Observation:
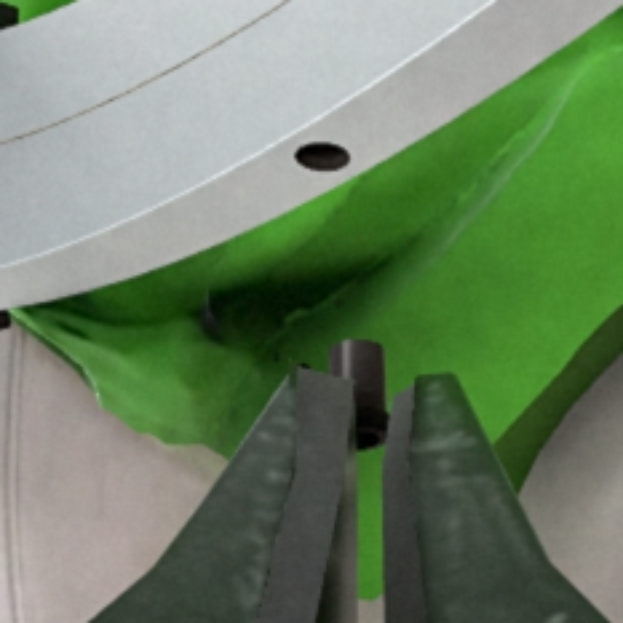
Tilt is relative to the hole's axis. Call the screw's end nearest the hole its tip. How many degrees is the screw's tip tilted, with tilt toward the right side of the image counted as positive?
-5°

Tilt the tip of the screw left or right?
Right

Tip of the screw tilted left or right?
Left

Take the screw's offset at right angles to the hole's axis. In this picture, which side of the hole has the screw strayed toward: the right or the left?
It has strayed toward the right.

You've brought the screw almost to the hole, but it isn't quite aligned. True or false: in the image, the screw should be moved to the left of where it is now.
True

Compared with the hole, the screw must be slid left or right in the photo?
Left

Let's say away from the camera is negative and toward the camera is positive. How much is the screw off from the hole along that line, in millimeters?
-1 mm
